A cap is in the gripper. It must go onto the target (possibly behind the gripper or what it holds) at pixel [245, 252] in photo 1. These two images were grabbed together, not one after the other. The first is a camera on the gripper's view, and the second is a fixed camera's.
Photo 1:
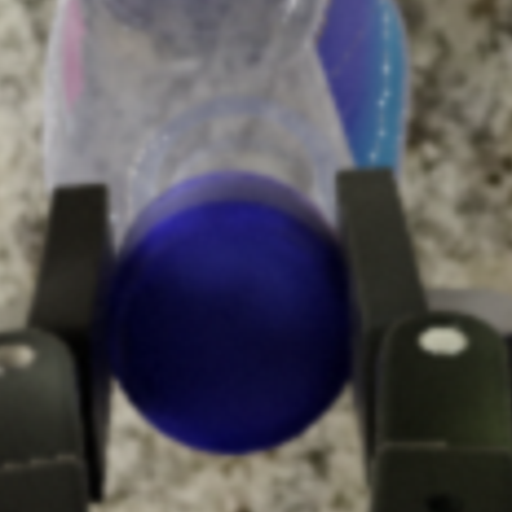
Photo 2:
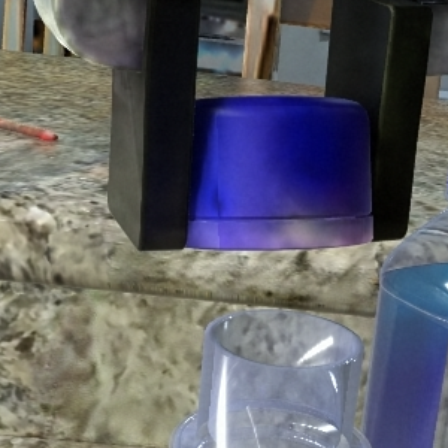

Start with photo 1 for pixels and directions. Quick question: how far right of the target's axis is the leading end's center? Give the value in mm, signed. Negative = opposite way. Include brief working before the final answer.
Leading end at (231, 287), target at (245, 252)
Gap along the axis ≈ 15.1 mm
Pushed straight on, it lands at (226, 236)
Its miss has a component of 17.2 px left
Scale that way ≈ 7.16 px/mm
Offset = 17.2 / 7.16 = 2.4 mm
=> -2.4
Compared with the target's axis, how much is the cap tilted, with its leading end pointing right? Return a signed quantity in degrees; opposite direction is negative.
1
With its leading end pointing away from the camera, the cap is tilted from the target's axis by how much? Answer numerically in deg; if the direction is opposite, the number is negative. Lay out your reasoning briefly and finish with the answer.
Leading end at (231, 287)
20 mm back along its center line: (232, 329)
If it were straight, that would be at (239, 368)
The difference has a component of 37.0 px toward the camera
At about 7.71 px/mm, that's 37.0 / 7.71 = 4.8 mm
Its tail end leans asin(4.8 / 20) = 14° that way, so its leading end points away from the camera
=> 14
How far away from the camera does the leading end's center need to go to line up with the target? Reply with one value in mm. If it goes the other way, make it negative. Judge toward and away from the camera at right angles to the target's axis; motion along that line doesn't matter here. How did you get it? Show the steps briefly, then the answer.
Photo 1: leading end at (231, 287), target at (245, 252)
Photo 2: leading end at (272, 242), target at (285, 337)
Let g be the gap along the axis, d the offset away from photo 1's camera, and s the offset to the right in photo 1
s ≈ -2.4 mm
In photo 1 it looks 4.2 mm out along the axis: 0.45 g + 0.89 d + 0.01 s = 4.2
In photo 2 it looks 14.5 mm out along the axis: 0.93 g - 0.34 d + 0.17 s = 14.5
Solving: g = 15.0 mm, d = -2.8 mm
=> 2.8
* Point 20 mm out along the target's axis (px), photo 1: (254, 323)
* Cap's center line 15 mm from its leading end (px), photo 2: (270, 144)
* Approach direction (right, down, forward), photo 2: [-0.12, 0.95, 0.30]
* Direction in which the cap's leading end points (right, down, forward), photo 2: [0.01, 0.99, 0.10]
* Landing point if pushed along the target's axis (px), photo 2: (264, 332)
